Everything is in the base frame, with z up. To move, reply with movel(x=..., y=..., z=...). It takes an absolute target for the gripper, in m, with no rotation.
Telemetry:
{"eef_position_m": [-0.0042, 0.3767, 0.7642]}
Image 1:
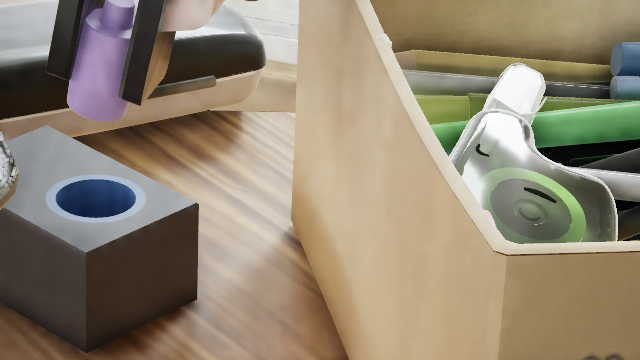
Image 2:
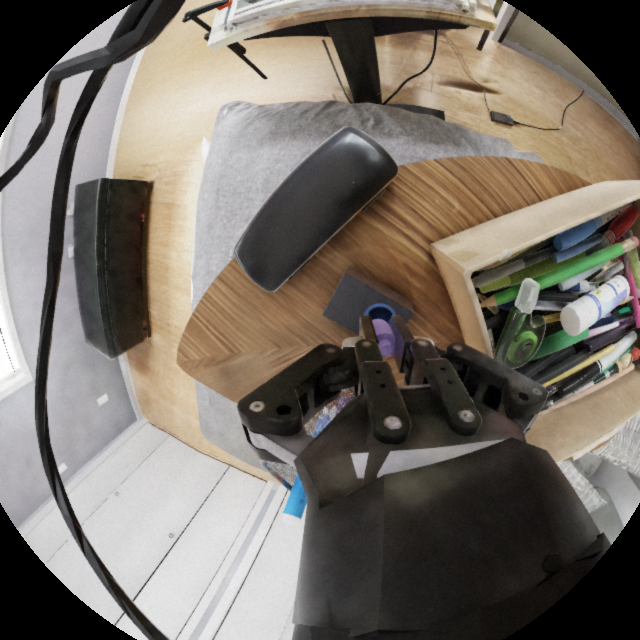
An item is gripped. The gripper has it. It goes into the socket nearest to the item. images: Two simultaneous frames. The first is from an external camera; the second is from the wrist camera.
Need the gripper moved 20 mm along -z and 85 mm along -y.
movel(x=-0.0042, y=0.2917, z=0.7442)
